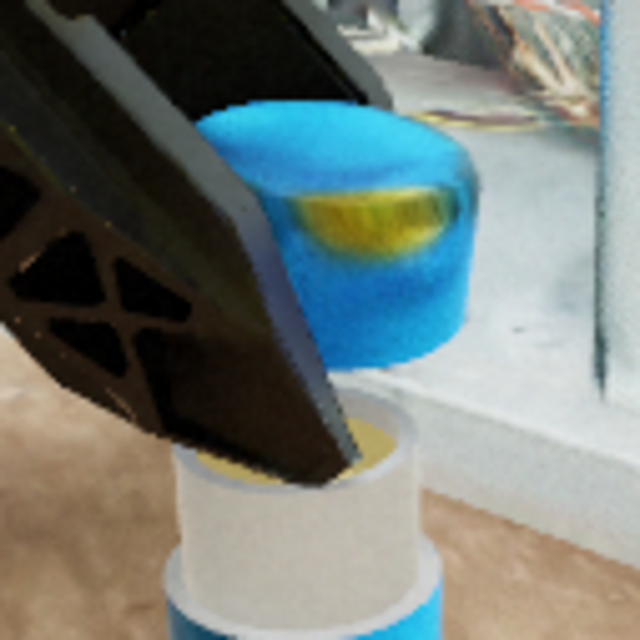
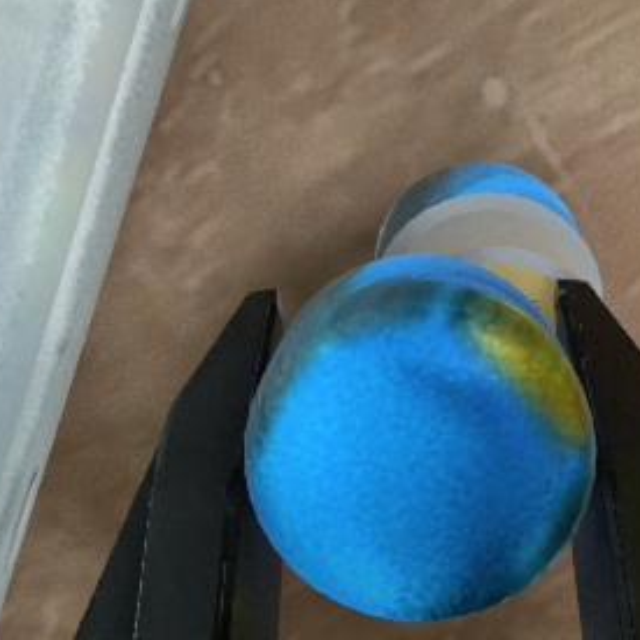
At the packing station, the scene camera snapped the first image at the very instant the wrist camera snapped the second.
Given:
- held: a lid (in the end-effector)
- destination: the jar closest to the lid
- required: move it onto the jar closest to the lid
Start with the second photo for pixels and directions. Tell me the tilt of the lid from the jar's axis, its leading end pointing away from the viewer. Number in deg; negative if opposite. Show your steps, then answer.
If it were straight, the lid would be seen about 25° from end-on
It's seen about 18° from end-on
Its rear end leans 25 - 18 = 7° toward the viewer, so its leading end points away from the viewer
Answer: 7
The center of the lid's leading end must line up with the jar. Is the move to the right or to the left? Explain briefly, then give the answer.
Leading end at (419, 400), jar at (495, 353)
Gap along the axis ≈ 11.7 mm
Pushed straight on, it lands at (419, 359)
Its miss has a component of 76.3 px to the left
Scale that way ≈ 8.26 px/mm
Offset = 76.3 / 8.26 = 9.2 mm
Answer: Right
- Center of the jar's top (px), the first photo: (295, 435)
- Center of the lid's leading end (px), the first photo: (315, 305)
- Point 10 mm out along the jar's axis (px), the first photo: (291, 353)
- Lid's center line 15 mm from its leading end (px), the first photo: (326, 180)
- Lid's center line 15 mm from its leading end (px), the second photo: (419, 450)
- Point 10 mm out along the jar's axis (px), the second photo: (502, 388)
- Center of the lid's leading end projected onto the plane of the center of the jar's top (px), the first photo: (319, 400)
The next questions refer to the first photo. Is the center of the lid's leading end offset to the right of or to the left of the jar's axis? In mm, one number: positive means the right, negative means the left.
2.8
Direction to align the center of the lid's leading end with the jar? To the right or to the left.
Left
